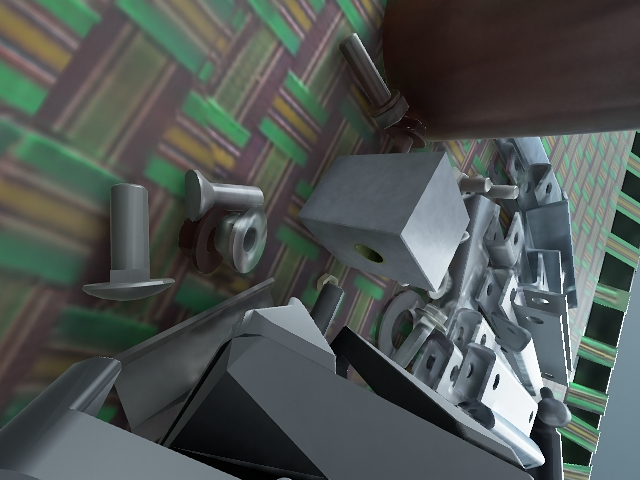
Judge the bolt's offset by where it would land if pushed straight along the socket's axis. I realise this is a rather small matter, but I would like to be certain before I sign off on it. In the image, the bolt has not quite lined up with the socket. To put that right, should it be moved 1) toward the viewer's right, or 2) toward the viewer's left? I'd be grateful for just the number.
1

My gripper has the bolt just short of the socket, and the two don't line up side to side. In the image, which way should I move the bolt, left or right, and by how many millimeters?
Right, 6 mm

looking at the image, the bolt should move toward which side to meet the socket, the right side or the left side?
the right side

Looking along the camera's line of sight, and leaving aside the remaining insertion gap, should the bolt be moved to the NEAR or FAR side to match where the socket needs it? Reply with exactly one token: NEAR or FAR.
NEAR

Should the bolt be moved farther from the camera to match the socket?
No

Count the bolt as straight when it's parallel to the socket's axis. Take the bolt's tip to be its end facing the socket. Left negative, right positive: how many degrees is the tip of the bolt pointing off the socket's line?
-6°

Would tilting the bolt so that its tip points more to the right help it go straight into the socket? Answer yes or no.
yes

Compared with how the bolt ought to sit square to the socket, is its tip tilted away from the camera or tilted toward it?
Away from the camera
